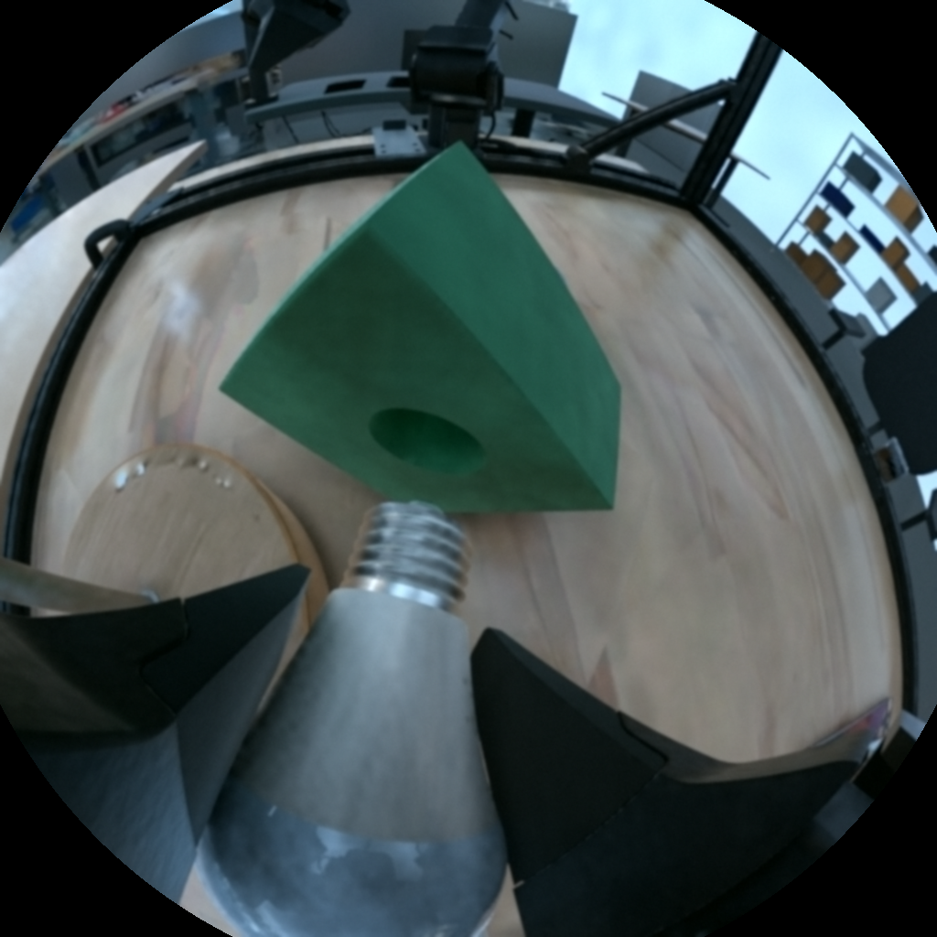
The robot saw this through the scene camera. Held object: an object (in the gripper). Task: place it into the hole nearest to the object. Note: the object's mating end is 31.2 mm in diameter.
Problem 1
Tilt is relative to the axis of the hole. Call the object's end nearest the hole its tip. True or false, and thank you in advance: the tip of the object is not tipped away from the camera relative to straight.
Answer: False
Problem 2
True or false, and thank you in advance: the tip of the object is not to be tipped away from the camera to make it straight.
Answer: True
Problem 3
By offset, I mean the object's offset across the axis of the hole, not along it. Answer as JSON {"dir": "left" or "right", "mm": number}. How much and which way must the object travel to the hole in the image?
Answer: {"dir": "left", "mm": 5}
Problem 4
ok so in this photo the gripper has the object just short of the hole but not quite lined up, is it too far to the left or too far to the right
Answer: too far to the right
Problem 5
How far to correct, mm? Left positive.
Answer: 5 mm
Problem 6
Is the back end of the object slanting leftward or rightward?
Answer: It slants rightward.
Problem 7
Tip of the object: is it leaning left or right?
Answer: Left.
